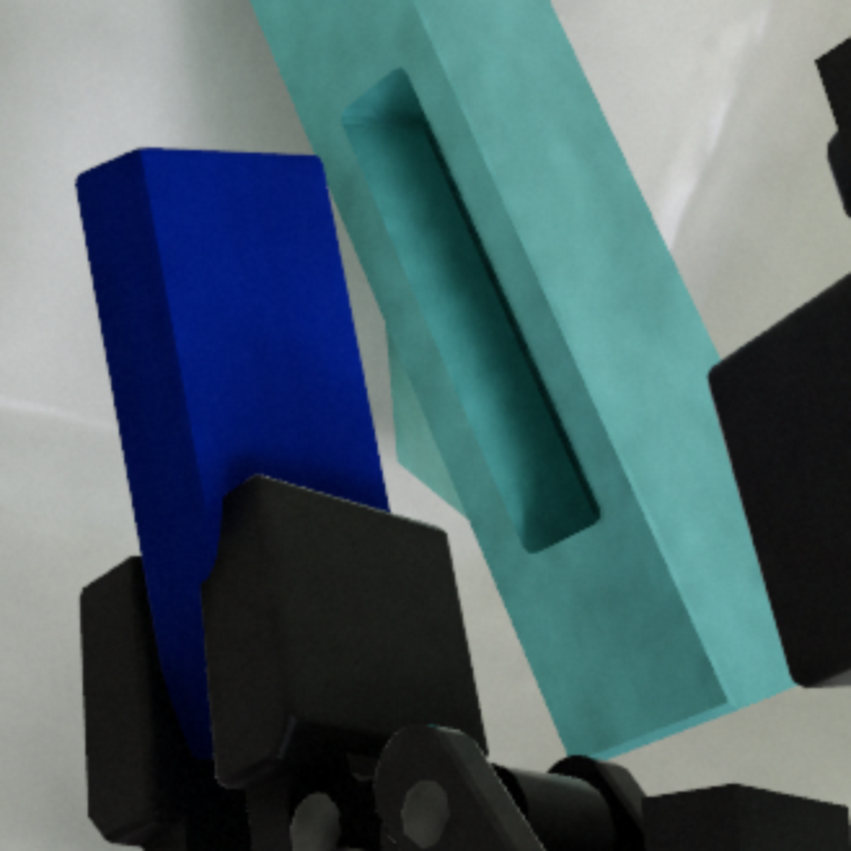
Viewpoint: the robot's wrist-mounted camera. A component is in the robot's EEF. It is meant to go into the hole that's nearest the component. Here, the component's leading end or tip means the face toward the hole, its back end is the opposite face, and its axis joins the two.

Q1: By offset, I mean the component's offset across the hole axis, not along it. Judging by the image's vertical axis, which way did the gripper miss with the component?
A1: Down

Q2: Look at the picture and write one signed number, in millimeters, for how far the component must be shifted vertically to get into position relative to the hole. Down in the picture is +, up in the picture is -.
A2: -9.2 mm

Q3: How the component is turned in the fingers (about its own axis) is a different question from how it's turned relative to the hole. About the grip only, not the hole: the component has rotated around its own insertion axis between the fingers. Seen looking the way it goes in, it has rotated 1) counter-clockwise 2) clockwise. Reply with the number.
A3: 2

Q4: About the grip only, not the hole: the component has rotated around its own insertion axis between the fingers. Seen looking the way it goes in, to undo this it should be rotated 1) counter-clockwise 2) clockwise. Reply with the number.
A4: 1

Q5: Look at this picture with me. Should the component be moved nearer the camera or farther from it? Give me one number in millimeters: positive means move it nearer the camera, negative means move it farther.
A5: -0.9 mm

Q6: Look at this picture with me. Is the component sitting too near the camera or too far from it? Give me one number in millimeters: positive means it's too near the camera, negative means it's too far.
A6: +0.9 mm

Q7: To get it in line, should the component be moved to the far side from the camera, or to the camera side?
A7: To the far side from the camera, 0.9 mm.

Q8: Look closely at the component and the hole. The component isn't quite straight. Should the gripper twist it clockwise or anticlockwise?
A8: anticlockwise

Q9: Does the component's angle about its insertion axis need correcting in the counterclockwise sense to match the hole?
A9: Yes.

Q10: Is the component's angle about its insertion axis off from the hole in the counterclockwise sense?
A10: No.
